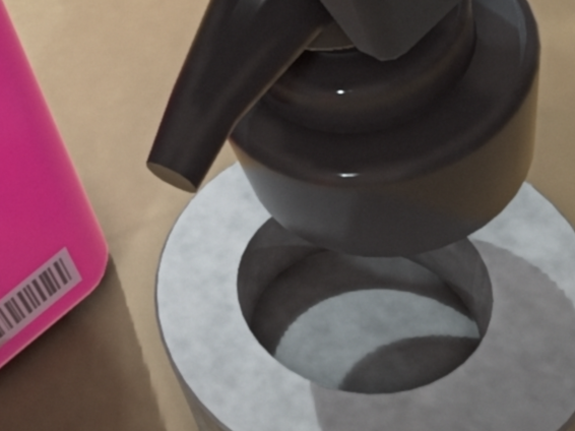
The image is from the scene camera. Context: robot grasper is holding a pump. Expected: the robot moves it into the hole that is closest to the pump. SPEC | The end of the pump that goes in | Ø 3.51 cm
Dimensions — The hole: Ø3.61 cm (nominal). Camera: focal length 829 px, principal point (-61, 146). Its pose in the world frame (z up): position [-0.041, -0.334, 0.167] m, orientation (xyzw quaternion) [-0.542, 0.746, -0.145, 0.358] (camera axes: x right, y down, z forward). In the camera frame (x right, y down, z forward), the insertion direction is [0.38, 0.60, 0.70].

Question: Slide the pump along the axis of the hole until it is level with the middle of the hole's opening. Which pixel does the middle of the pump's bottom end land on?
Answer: (378, 247)
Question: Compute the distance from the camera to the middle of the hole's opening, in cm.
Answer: 14.9 cm
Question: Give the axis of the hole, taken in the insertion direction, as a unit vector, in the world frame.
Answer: [0.00, 0.00, -1.00]
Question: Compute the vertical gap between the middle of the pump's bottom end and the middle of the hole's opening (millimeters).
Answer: 29 mm
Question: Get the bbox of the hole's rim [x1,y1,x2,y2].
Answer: [236, 190, 492, 394]
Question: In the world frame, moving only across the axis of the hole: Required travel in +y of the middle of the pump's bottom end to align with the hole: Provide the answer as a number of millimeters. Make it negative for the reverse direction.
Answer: 6
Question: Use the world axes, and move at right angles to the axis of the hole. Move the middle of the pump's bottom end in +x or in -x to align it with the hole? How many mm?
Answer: -x, 5 mm
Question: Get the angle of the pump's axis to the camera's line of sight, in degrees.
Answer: 29.1°
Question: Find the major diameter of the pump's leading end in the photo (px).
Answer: 292 px
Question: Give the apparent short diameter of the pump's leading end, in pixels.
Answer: 226 px
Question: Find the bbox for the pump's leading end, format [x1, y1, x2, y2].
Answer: [243, 30, 534, 257]
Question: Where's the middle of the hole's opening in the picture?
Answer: (356, 284)
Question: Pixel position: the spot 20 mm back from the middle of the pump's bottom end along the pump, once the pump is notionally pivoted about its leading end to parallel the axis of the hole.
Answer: (376, 34)
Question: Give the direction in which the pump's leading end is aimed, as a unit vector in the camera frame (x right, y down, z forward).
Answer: [0.50, 0.47, 0.73]
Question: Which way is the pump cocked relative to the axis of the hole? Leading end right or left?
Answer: right
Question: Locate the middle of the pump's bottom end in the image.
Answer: (377, 136)
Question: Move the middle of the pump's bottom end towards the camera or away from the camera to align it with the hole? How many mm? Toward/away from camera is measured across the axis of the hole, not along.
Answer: towards, 7 mm
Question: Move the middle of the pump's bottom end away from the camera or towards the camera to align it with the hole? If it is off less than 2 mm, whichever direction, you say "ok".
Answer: towards
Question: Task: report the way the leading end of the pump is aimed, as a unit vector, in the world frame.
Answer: [0.10, -0.15, -0.98]
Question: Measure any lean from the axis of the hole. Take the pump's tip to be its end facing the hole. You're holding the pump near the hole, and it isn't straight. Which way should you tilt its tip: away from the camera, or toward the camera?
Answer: toward
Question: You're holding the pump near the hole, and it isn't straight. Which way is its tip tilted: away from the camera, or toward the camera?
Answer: away
